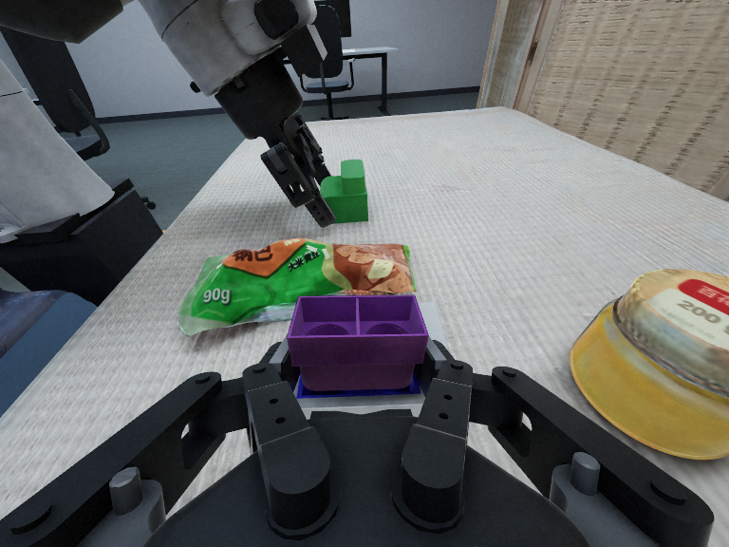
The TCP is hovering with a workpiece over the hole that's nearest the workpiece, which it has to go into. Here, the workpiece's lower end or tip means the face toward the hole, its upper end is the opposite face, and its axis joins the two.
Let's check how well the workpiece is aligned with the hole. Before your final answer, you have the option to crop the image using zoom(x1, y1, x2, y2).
zoom(260, 270, 480, 490)
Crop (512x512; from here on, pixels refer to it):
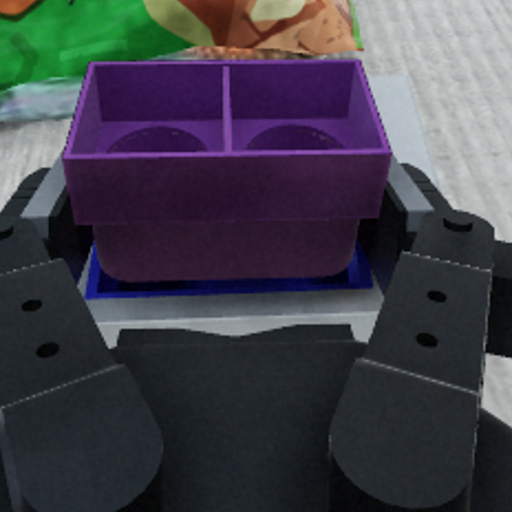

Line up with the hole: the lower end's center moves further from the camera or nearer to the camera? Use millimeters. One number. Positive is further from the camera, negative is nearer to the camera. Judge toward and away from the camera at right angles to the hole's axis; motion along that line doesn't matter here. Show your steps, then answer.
Lower end at (226, 228), hole at (228, 225)
Gap along the axis ≈ 10.4 mm
Pushed straight in, it lands at (229, 249)
Its miss has a component of 23.7 px nearer to the camera
Scale that way ≈ 3.64 px/mm
Offset = 23.7 / 3.64 = 6.5 mm
=> +6.5

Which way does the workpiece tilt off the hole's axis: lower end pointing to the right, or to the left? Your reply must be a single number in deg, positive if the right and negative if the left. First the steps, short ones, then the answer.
Lower end at (226, 228)
30 mm back along its center line: (227, 135)
If it were straight, that would be at (216, 156)
The difference has a component of 13.1 px to the right
At about 4.68 px/mm, that's 13.1 / 4.68 = 2.8 mm
Its upper end leans asin(2.8 / 30) = 5° that way, so its lower end points to the left
=> -5

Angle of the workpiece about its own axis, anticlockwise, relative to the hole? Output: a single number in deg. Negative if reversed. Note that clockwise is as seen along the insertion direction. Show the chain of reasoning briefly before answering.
Across its lower end, its midline runs from (101, 231) to (348, 225)
Matched to the hole, that would run from (101, 228) to (349, 228)
So it's rolled about 2° anticlockwise
=> +2

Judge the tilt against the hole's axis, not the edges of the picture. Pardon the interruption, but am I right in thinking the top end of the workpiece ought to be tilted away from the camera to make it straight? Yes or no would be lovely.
No

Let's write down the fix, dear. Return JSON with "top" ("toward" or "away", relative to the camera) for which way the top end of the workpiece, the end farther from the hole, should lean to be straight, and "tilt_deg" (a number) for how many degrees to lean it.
{"top": "toward", "tilt_deg": 10}

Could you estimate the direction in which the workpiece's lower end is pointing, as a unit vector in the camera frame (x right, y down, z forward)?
[-0.02, 0.86, 0.52]
